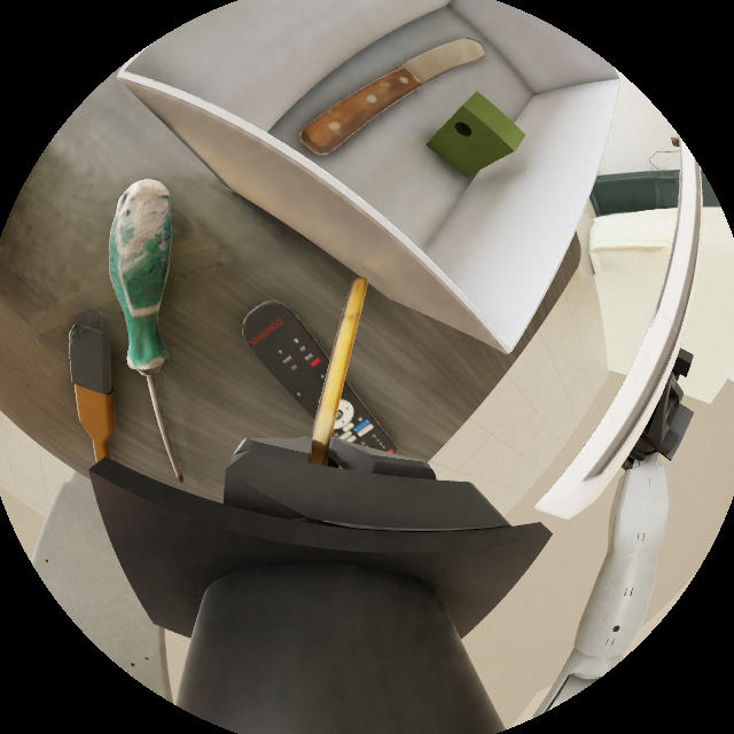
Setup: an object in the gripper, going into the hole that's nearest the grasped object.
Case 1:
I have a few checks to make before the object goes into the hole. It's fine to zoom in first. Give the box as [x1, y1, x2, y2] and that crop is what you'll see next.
[280, 90, 560, 370]
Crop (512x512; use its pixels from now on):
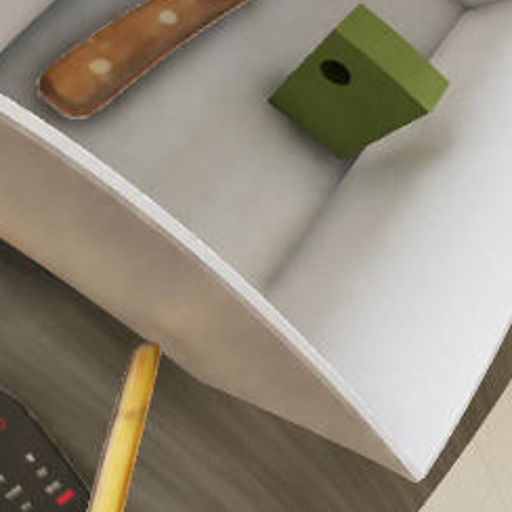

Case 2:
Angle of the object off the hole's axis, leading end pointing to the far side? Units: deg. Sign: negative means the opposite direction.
+8

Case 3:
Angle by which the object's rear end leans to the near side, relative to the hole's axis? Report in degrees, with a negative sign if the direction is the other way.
+8

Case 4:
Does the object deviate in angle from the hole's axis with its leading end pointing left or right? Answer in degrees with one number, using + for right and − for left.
-18

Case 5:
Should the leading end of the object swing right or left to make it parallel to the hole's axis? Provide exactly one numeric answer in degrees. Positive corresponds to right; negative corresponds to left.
+18

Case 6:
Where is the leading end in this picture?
[148, 342]

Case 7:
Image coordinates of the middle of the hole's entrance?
[335, 72]

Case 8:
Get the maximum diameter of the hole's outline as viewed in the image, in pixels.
34

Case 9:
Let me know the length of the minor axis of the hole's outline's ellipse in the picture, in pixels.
20

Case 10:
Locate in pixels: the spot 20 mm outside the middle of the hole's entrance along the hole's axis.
[307, 105]

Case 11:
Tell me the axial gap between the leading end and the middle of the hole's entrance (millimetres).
113

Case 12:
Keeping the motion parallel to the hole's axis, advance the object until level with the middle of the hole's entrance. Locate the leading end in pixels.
[345, 79]

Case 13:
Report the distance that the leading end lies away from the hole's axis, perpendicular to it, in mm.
4
